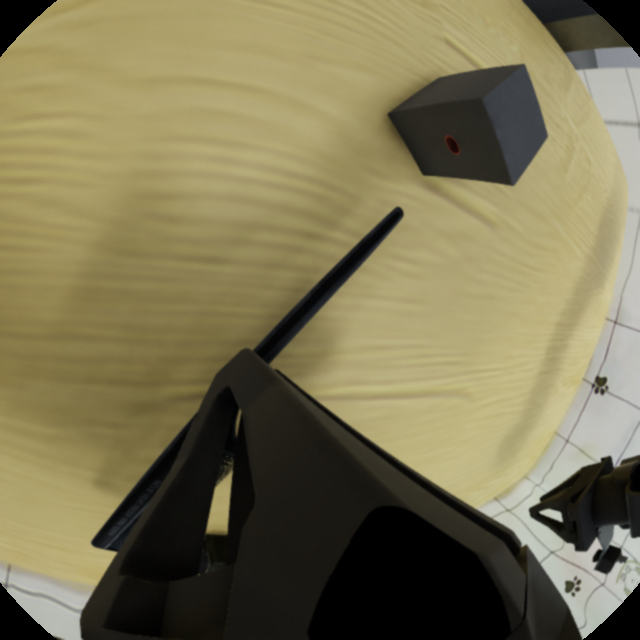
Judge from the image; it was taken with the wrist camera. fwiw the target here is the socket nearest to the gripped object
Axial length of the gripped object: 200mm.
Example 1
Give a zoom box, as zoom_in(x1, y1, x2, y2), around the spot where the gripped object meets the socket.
zoom_in(330, 110, 510, 290)
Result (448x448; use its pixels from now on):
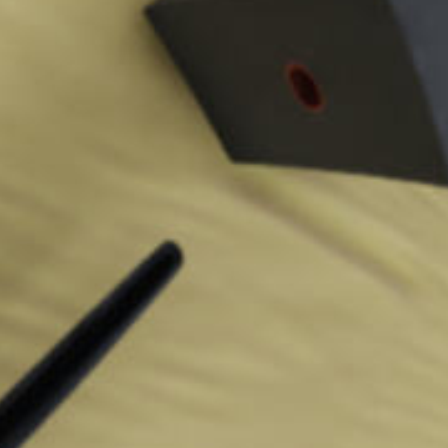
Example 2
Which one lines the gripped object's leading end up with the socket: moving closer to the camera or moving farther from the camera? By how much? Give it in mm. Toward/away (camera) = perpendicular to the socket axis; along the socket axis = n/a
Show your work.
Leading end at (178, 248), socket at (304, 87)
Gap along the axis ≈ 34.5 mm
Pushed straight in, it lands at (312, 112)
Its miss has a component of 12.1 px farther from the camera
Scale that way ≈ 4.17 px/mm
Offset = 12.1 / 4.17 = 2.9 mm
Answer: closer, 2.9 mm
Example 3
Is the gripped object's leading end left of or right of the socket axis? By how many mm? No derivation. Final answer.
right, 3.4 mm
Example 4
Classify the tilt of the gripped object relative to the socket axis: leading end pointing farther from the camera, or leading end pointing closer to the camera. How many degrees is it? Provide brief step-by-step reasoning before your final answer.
If it were straight, the gripped object would be seen about 64° from end-on
It's seen about 60° from end-on
Its tail end leans 64 - 60 = 4° closer to the camera, so its leading end points farther from the camera
Answer: farther, 4 degrees
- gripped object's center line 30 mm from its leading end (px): (25, 404)
